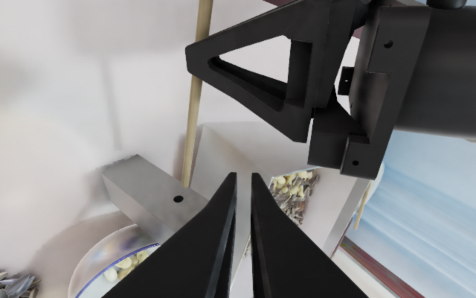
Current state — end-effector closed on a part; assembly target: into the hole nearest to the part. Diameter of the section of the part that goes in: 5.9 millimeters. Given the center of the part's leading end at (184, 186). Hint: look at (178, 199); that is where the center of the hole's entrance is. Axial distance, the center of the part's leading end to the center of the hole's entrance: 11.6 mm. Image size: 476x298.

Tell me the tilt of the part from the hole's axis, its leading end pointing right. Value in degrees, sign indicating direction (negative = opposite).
-10
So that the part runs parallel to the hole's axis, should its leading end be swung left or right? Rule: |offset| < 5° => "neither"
Right
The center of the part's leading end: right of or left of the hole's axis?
Right
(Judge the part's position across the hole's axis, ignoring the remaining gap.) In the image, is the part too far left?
No
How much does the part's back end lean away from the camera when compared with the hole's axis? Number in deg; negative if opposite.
-4
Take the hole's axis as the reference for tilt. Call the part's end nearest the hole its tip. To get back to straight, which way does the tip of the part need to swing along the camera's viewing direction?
Toward the camera
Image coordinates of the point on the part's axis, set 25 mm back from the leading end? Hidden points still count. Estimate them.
(187, 162)
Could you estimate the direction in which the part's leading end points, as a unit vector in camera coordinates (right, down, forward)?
[-0.19, 0.79, 0.58]
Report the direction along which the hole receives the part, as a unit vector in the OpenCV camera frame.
[0.00, 0.82, 0.57]
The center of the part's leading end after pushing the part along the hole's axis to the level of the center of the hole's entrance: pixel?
(186, 196)
